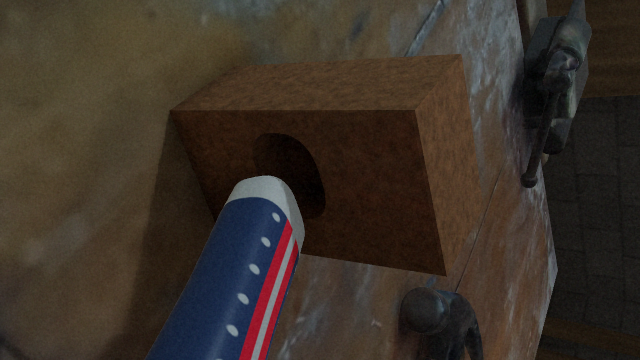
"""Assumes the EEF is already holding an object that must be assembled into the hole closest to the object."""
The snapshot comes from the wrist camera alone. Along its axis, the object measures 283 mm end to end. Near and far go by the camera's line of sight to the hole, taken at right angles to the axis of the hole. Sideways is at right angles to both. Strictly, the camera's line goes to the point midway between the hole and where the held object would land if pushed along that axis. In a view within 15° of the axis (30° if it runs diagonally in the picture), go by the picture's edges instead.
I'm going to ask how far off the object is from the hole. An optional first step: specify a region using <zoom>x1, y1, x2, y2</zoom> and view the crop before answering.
<zoom>70, 10, 420, 360</zoom>
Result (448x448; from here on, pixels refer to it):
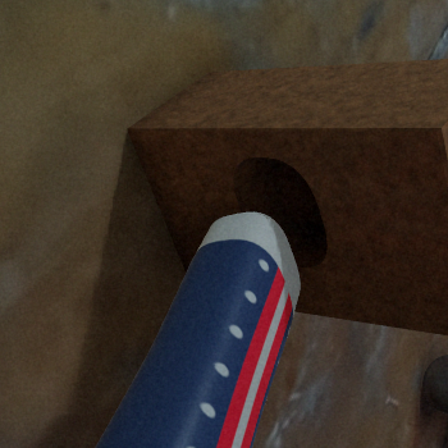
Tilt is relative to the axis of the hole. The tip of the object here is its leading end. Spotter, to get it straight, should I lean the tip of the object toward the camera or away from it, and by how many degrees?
Toward the camera, 15.7°
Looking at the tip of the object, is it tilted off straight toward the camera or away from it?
Away
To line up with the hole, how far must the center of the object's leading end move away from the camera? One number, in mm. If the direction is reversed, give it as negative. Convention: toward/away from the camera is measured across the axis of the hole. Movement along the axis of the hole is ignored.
-2.1
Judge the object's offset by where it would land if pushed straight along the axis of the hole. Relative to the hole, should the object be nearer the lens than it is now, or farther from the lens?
Nearer
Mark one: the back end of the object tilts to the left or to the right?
right
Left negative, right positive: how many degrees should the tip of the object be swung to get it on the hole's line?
12.7°
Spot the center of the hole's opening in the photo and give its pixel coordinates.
(279, 214)
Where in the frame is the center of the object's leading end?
(259, 252)
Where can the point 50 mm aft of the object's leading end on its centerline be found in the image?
(202, 389)
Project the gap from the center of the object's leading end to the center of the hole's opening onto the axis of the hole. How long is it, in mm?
12.8 mm
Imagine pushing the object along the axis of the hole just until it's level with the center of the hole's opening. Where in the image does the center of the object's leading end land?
(284, 225)
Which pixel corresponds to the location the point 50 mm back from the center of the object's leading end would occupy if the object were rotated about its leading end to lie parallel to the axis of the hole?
(134, 383)
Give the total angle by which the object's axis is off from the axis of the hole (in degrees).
20.1°
